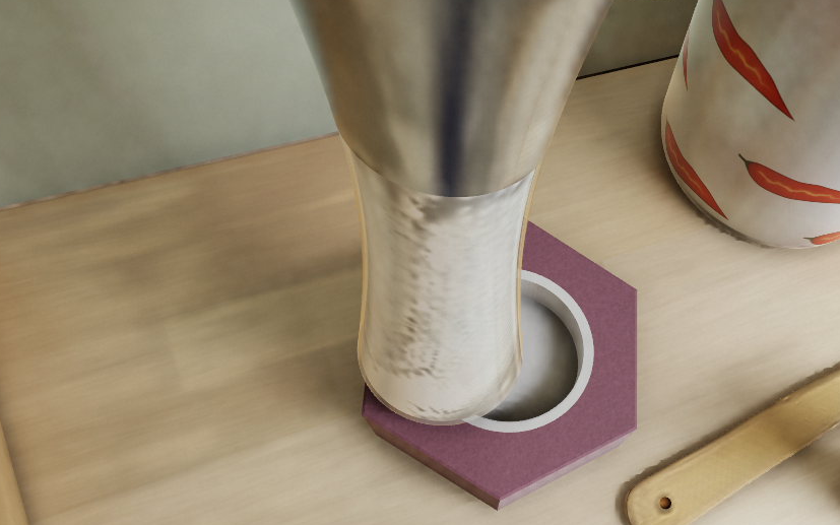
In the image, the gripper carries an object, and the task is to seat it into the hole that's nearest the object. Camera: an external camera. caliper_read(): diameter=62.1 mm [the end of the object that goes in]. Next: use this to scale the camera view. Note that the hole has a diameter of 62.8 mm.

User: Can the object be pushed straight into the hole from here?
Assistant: Not yet. Tilt the object's top 3° left and 6° towards the camera, pivoting on its bottom. Shift the object 25.7 mm right and 4.9 mm away from the camera. Then slide it straight in.
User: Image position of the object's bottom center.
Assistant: (442, 350)
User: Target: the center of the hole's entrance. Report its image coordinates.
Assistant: (508, 347)
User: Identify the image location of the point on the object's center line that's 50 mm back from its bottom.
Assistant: (443, 285)
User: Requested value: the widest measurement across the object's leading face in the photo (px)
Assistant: 165 px
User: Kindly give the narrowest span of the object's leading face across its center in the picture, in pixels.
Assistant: 146 px
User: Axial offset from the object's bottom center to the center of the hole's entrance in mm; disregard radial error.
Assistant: 10.3 mm
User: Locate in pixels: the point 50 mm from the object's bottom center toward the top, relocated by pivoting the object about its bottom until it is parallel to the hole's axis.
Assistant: (434, 299)
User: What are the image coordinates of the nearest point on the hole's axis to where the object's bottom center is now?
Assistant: (509, 338)
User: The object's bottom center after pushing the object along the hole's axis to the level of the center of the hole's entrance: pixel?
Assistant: (444, 358)
